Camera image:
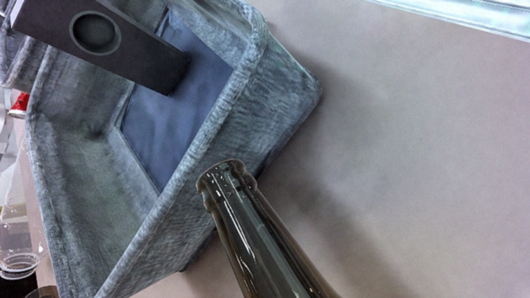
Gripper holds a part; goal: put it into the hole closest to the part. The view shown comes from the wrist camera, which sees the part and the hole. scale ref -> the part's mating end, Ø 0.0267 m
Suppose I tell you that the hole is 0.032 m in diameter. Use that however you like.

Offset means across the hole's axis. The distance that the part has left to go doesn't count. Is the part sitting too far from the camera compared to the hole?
Yes
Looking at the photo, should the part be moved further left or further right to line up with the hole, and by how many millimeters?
Further left, 18.9 mm
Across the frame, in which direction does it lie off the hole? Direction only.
right
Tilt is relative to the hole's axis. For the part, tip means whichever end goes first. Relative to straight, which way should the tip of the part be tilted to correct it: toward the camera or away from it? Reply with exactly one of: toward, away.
away
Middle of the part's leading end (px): (218, 172)
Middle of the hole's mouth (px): (96, 34)
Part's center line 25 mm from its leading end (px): (243, 216)
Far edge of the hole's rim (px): (108, 51)
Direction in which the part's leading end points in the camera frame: [-0.52, -0.78, 0.33]
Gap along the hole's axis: 178.1 mm
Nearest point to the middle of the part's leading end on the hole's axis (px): (180, 189)
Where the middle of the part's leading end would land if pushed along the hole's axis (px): (122, 31)
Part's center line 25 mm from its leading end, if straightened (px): (245, 211)
